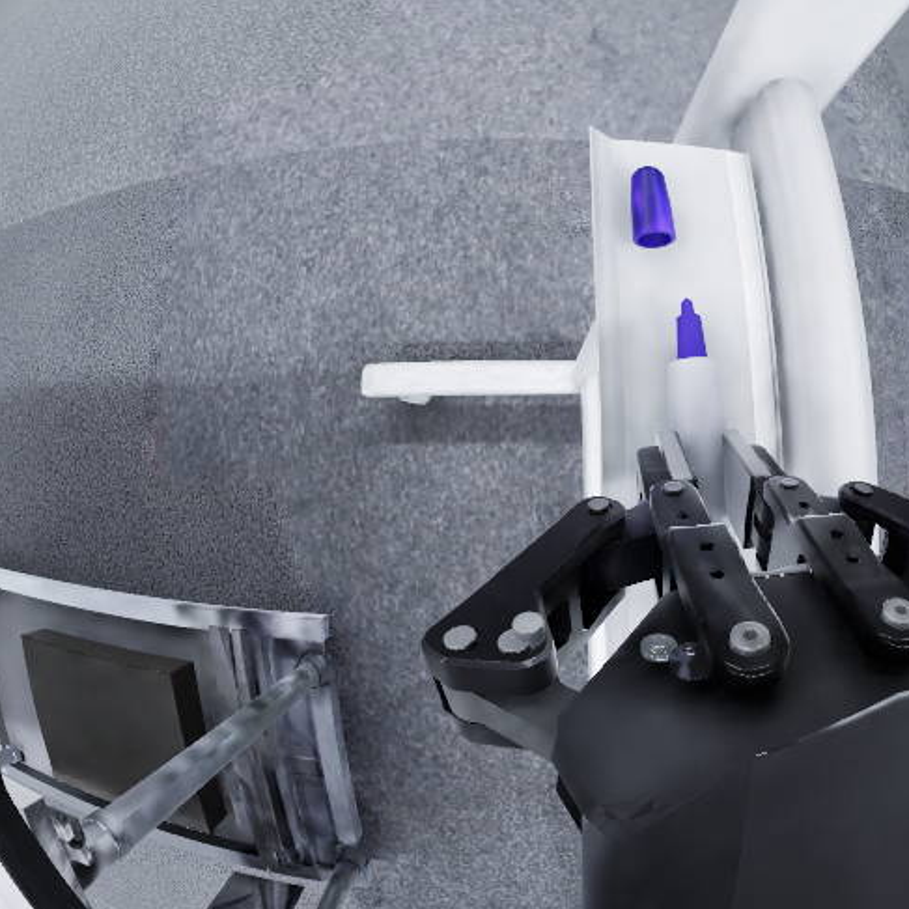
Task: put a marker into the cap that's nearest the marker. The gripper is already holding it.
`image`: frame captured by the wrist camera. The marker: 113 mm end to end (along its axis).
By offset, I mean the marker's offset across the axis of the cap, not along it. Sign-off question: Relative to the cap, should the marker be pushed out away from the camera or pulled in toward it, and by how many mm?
Out away from the camera, 3.1 mm
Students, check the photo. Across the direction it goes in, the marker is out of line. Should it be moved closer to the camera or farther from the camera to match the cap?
Farther
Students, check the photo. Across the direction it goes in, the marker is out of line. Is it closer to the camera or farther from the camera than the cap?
Closer
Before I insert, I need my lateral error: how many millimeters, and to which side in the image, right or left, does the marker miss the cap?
8.6 mm, right
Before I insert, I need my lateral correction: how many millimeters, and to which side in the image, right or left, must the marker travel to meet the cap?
8.6 mm, left
